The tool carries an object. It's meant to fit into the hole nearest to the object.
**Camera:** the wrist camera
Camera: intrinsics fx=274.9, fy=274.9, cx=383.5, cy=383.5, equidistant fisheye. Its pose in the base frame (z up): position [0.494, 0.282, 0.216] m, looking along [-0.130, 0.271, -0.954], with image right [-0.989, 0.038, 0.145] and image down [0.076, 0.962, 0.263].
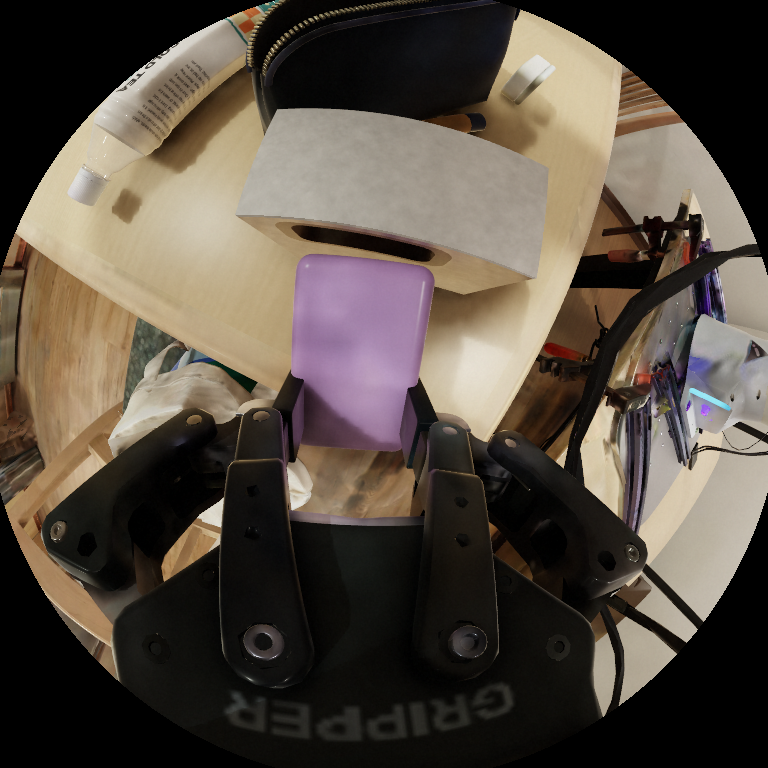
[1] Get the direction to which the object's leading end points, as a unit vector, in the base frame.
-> [-0.15, -0.98, 0.14]
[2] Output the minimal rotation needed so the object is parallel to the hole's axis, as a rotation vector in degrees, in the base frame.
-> [8, -2, -6]
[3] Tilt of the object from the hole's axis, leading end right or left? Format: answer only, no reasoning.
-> Left
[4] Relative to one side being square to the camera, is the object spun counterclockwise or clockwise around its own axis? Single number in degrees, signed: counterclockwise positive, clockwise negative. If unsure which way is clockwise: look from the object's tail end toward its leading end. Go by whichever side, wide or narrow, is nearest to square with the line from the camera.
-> -1
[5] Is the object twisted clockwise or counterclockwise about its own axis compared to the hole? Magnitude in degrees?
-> Clockwise, 6°
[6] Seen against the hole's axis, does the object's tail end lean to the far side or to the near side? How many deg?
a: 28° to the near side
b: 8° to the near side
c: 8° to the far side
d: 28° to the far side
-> c
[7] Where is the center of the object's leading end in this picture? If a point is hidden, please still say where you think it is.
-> (367, 258)
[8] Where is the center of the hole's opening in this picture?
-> (362, 242)
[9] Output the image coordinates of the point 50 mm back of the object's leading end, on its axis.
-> (353, 384)
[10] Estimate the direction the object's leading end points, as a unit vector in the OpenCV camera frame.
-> [0.13, -0.92, -0.38]
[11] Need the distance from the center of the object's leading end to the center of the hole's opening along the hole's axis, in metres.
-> 0.0058 m
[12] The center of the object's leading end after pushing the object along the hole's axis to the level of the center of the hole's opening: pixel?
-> (371, 244)
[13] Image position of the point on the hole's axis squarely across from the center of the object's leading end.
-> (359, 256)
